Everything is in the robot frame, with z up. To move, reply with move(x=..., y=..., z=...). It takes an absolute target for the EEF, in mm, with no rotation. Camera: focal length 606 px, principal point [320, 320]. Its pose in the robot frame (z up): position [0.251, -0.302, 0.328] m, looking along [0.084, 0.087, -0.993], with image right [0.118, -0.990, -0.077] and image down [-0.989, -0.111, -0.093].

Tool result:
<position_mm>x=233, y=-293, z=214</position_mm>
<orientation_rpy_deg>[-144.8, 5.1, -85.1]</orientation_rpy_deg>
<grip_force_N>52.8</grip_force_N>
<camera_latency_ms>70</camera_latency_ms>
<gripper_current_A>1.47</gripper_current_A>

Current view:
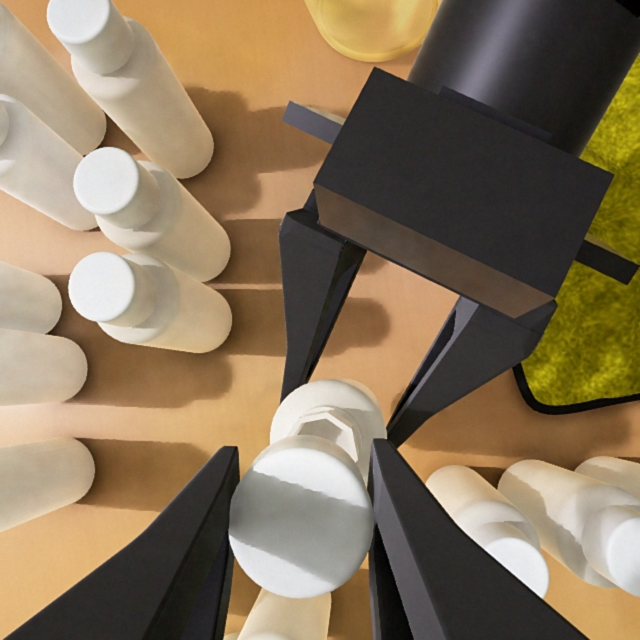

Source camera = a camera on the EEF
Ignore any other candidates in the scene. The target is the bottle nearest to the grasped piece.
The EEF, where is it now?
x=233, y=-293, z=214

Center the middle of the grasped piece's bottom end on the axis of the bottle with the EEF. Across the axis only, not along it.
move(x=238, y=-293, z=214)
